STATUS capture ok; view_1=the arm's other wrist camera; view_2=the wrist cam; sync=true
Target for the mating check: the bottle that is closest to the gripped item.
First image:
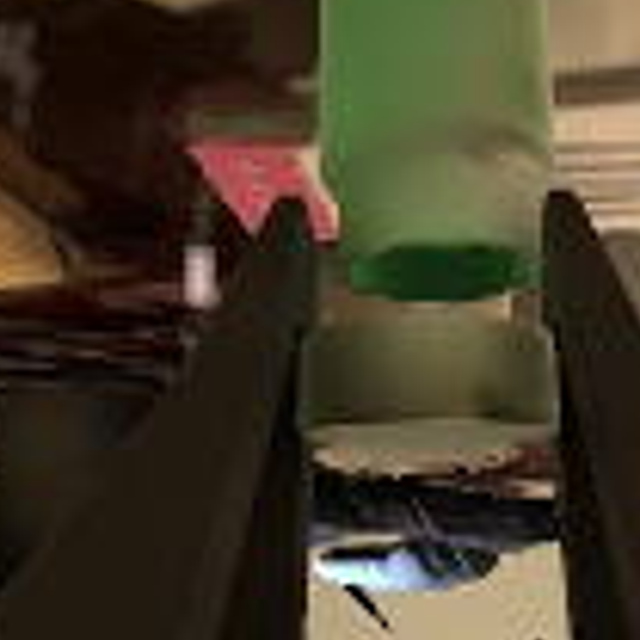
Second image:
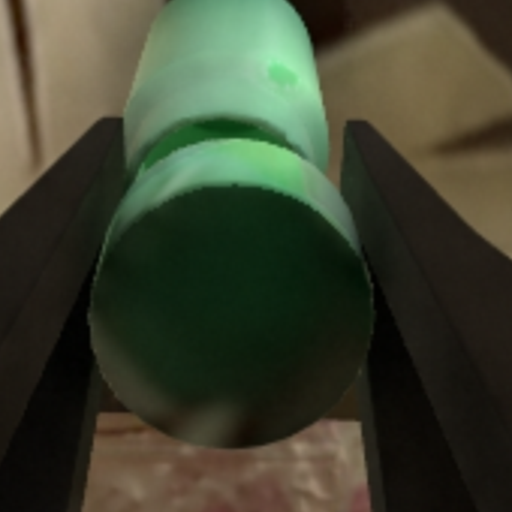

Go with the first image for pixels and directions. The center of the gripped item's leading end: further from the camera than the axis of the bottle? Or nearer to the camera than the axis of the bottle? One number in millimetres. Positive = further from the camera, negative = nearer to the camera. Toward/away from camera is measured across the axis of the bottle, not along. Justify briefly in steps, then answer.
The first image: leading end at (428, 341), bottle at (440, 276)
The second image: leading end at (232, 258), bottle at (220, 203)
Let g be the gap along the axis, d the offset away from the first image's camera, and s the offset to the right in the first image
s ≈ -1.6 mm
In the first image it looks 7.6 mm out along the axis: 0.95 g + 0.32 d = 7.6
In the second image it looks 5.8 mm out along the axis: 0.53 g - 0.85 d = 5.8
Solving: g = 8.5 mm, d = -1.5 mm
=> -1.5

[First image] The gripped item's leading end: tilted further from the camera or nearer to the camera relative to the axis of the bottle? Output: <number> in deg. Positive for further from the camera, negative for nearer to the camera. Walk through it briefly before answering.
If it were straight, the gripped item would be seen about 75° from end-on
It's seen about 78° from end-on
Its tail end leans 78 - 75 = 3° further from the camera, so its leading end points nearer to the camera
=> -3

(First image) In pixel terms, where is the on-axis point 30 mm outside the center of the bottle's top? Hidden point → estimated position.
(446, 530)

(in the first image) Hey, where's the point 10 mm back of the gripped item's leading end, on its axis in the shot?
(428, 427)

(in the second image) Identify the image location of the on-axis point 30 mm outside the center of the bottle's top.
(211, 395)

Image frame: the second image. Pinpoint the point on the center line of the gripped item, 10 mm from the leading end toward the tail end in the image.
(232, 315)

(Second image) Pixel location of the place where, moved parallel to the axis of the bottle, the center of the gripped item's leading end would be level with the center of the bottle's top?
(233, 215)

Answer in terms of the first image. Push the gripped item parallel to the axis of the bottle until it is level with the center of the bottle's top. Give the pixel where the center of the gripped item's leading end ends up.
(426, 272)

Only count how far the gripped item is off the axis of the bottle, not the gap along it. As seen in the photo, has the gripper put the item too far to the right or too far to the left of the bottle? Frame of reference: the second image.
It has put it too far to the right.

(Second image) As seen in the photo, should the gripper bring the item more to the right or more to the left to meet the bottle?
It should bring it more to the left.
